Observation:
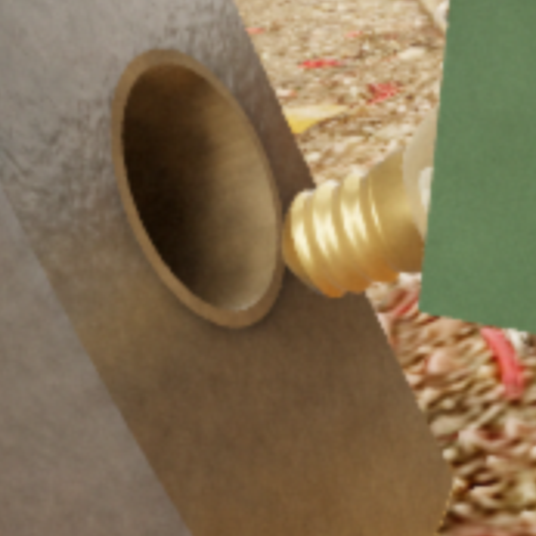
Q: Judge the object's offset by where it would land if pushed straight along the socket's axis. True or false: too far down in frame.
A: True
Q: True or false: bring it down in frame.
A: False
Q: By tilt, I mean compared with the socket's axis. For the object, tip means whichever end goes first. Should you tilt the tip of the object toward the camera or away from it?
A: toward
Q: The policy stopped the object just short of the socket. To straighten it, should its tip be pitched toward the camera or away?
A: Its tip should be pitched toward the camera.
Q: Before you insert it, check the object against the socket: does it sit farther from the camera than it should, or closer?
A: Farther
